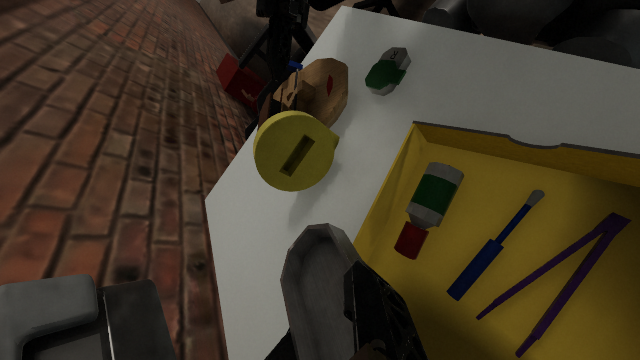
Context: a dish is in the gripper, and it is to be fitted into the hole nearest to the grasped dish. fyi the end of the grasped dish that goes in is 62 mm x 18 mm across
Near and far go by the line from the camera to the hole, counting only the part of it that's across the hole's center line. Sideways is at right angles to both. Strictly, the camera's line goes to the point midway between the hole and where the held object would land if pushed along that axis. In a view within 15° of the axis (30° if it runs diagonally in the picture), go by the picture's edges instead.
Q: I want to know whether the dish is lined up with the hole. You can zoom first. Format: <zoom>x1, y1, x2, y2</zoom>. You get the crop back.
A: <zoom>230, 30, 550, 350</zoom>
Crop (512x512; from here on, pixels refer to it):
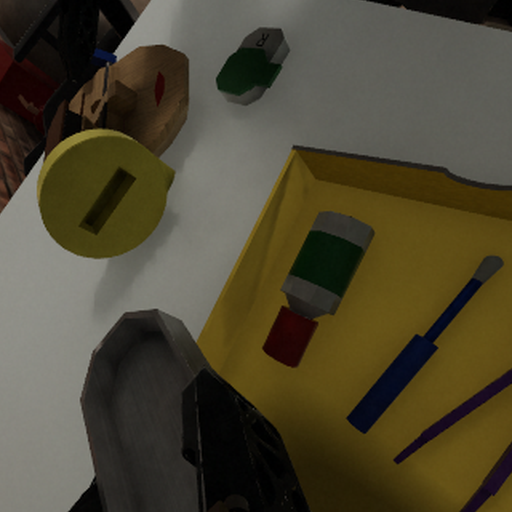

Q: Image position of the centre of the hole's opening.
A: (107, 202)

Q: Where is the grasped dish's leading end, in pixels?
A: (121, 336)

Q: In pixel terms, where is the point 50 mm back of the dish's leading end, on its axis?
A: (153, 420)

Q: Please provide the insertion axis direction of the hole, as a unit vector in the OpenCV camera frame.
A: [-0.34, -0.45, 0.82]

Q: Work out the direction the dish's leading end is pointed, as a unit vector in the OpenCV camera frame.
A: [-0.32, -0.46, 0.83]

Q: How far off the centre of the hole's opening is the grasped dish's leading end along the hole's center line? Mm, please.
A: Unclear at this size: roughly 135 to 167 mm. A closer look would help.

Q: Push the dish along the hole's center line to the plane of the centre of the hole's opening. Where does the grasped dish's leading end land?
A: (74, 223)

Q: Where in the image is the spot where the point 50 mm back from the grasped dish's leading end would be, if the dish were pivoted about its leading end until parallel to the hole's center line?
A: (155, 419)

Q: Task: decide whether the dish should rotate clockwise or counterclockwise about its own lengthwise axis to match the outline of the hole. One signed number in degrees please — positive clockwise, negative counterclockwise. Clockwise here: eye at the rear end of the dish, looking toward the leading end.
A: -2

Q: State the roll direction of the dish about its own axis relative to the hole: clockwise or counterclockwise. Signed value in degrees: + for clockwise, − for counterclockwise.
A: 2

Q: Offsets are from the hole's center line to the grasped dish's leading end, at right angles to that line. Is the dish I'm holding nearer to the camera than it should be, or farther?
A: It's farther than it should be.

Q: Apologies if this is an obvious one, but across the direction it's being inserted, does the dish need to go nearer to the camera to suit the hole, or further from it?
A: nearer

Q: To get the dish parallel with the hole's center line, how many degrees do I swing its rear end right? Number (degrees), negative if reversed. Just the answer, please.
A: 1

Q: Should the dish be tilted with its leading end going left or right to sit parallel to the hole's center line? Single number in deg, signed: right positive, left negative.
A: -1
